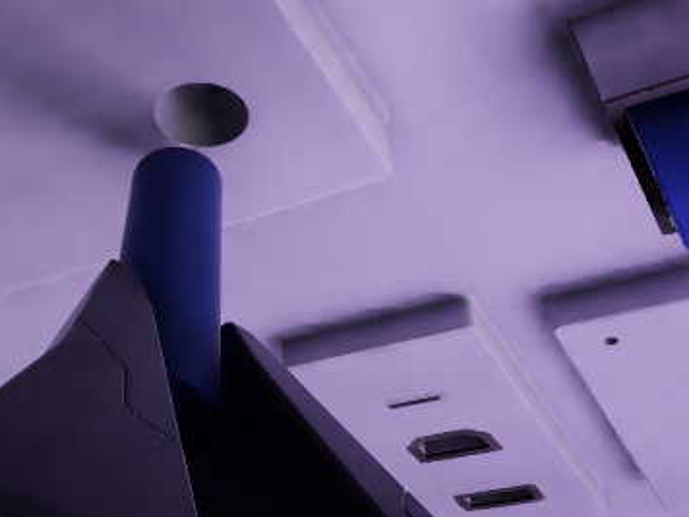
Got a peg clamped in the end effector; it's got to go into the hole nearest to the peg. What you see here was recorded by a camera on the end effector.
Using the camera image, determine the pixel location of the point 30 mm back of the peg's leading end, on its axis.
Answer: (165, 309)
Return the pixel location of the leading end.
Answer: (177, 183)
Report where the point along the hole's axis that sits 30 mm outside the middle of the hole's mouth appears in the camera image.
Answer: (192, 261)
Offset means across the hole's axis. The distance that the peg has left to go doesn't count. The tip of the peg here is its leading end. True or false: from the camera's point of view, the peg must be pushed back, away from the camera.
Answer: False
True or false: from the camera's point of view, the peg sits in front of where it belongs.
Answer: False
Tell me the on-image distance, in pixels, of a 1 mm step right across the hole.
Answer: 5.5
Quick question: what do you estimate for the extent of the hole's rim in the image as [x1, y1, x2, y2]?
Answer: [155, 83, 248, 147]
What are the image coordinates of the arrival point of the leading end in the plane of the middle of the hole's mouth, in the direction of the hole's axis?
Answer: (180, 138)
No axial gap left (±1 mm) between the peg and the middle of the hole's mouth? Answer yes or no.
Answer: No
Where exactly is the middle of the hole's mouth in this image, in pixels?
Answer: (201, 116)
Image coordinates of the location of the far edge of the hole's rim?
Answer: (199, 147)
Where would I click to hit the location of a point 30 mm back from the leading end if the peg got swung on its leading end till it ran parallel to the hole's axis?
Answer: (164, 343)
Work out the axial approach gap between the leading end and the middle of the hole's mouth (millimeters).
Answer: 10.2 mm
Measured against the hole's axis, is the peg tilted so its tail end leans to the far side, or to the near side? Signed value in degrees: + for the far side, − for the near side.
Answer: -15
